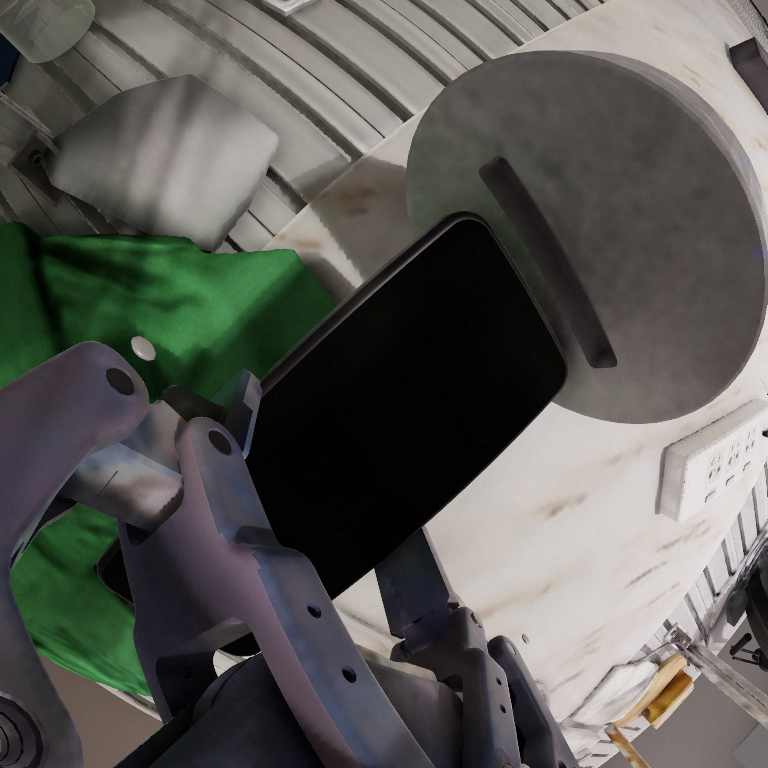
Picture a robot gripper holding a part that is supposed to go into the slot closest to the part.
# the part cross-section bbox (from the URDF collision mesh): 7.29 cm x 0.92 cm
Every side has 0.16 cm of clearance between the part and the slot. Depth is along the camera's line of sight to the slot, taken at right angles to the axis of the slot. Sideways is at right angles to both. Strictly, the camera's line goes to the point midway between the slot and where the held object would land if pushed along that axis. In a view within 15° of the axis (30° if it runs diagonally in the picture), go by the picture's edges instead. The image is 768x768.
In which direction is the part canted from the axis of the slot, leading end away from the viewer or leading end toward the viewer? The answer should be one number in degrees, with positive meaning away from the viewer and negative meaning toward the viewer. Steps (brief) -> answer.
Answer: If it were straight, the part would be seen about 46° from end-on
It's seen about 64° from end-on
Its rear end leans 64 - 46 = 18° away from the viewer, so its leading end points toward the viewer
Final answer: -18
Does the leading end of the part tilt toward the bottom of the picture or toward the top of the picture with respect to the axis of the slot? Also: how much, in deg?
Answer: 0 deg
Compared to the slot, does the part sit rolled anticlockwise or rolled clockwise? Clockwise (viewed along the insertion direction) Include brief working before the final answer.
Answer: Across its leading end, its midline runs from (475, 212) to (565, 363)
Matched to the slot, that would run from (467, 215) to (574, 366)
So it's rolled about 10° clockwise
Final answer: clockwise
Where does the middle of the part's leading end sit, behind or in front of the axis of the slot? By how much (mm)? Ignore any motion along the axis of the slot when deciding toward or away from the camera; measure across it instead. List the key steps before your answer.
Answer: Leading end at (527, 294), slot at (555, 268)
Gap along the axis ≈ 5.2 mm
Pushed straight in, it lands at (535, 286)
Its miss has a component of 27.3 px away from the viewer
Scale that way ≈ 2.24 px/mm
Offset = 27.3 / 2.24 = 12.2 mm
Final answer: 12.2 mm behind
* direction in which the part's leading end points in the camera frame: [0.73, -0.68, 0.03]
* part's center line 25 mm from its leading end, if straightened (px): (482, 337)
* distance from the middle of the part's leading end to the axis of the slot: 12.2 mm
